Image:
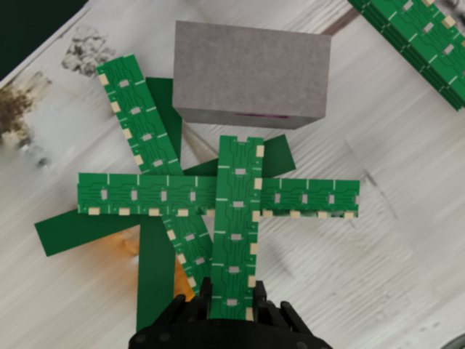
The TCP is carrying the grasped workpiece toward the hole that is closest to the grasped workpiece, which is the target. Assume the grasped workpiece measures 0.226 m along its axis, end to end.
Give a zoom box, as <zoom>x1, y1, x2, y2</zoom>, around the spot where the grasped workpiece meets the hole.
<zoom>150, 90, 340, 280</zoom>
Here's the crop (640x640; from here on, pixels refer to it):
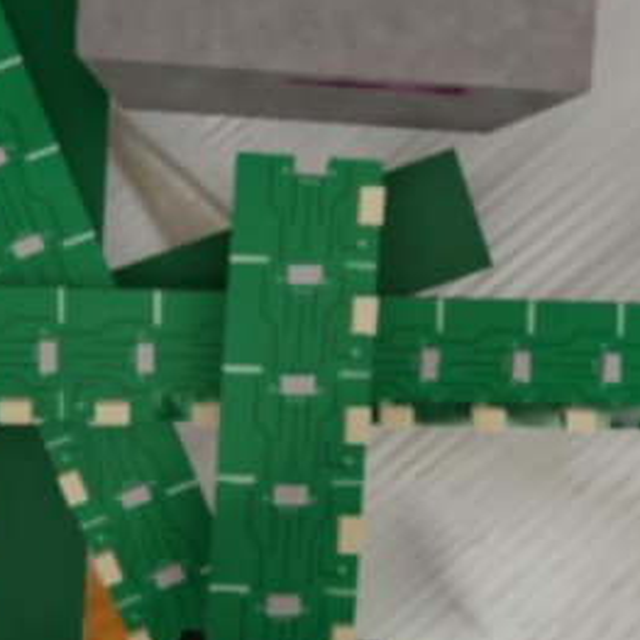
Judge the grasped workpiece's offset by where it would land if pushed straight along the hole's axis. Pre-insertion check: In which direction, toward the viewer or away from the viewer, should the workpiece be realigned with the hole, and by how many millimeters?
Toward the viewer, 14.8 mm
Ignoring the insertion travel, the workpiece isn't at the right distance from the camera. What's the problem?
It's too far from the camera.
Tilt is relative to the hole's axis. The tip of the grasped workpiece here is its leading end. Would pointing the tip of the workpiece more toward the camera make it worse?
No
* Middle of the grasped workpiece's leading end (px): (310, 155)
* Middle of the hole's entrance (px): (377, 86)
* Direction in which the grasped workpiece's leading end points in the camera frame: [0.06, -1.00, 0.01]
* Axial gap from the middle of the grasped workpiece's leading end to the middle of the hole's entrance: 11.5 mm
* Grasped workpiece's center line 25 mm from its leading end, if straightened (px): (303, 276)
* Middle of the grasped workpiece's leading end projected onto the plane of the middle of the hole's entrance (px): (313, 98)
